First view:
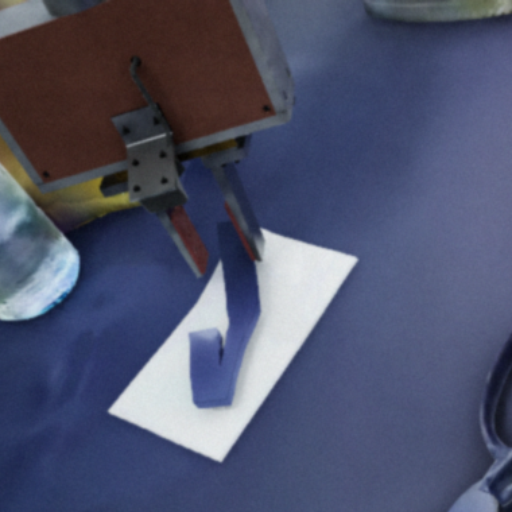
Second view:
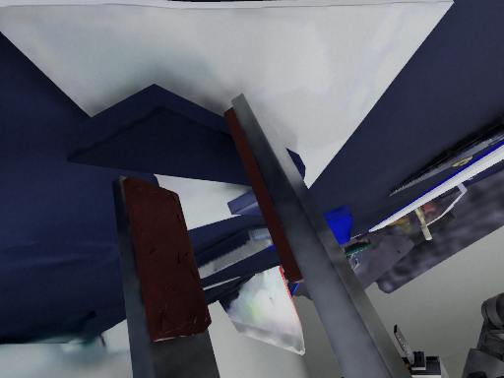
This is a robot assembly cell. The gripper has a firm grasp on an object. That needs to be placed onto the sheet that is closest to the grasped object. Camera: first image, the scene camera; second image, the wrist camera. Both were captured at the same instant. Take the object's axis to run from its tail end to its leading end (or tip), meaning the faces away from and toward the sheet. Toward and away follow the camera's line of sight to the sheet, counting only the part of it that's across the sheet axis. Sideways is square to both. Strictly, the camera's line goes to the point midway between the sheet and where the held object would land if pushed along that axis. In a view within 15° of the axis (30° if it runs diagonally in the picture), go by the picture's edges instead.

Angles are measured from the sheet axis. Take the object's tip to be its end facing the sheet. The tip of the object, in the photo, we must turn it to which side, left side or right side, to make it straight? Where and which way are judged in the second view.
right

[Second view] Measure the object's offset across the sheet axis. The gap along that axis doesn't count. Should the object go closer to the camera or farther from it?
Farther

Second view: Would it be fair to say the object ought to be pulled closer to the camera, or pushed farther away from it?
pushed

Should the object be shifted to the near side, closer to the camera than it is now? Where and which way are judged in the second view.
No
